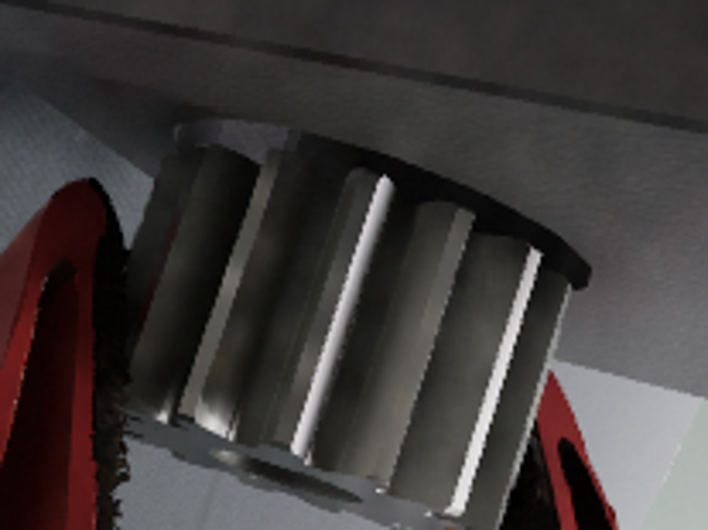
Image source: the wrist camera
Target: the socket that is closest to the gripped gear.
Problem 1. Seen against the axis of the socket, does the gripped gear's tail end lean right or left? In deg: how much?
Right, 1°
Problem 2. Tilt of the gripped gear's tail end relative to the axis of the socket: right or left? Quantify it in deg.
Right, 1°
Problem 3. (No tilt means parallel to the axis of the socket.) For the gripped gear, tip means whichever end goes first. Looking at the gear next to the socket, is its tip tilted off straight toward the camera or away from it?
Its tip is tilted off away from the camera.
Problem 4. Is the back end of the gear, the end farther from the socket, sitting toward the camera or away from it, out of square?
Toward the camera
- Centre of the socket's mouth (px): x=380, y=212
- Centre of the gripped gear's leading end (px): x=366, y=234
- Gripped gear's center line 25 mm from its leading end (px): x=286, y=474
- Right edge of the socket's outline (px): x=588, y=286
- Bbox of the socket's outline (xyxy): [173, 119, 591, 294]
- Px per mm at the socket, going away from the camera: 2.3
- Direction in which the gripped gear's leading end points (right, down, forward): [0.30, -0.93, 0.19]
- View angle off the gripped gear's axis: 75°
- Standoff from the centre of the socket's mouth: 2 mm
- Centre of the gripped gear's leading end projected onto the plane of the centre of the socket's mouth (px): x=372, y=215
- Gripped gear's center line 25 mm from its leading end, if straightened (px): x=282, y=473
